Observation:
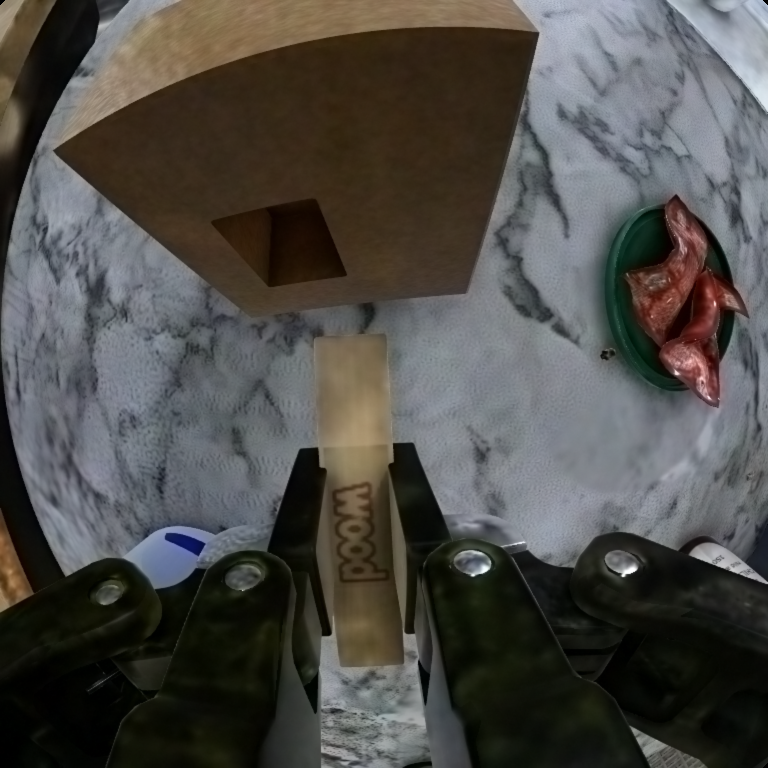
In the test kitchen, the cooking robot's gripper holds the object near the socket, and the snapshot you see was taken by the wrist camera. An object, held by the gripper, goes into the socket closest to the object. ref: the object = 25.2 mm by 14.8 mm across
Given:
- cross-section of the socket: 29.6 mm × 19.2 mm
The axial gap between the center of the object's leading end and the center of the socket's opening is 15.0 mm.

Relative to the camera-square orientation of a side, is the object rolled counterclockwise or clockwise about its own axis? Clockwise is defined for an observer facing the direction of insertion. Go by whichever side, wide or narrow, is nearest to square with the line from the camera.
Counterclockwise
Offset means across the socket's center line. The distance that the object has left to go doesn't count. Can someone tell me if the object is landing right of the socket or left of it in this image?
It's landing right of it.
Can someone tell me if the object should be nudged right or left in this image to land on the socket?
It should be nudged left.
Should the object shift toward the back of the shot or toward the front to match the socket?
Toward the front
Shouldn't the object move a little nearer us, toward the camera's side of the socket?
Yes
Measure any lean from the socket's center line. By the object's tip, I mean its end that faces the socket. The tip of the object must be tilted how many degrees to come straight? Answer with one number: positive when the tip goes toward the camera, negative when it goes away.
-5°
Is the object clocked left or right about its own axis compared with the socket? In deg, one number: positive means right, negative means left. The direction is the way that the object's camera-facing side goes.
7
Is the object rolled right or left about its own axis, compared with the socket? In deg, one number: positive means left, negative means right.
-7
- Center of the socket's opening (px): (287, 250)
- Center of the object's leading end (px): (352, 346)
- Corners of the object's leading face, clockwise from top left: (313, 336), (386, 332), (382, 354), (327, 357)
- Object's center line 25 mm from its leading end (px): (358, 454)
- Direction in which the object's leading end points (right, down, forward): [-0.06, -0.99, 0.09]
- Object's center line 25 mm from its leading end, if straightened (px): (359, 454)
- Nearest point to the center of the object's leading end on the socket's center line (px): (285, 321)
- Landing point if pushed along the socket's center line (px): (349, 288)
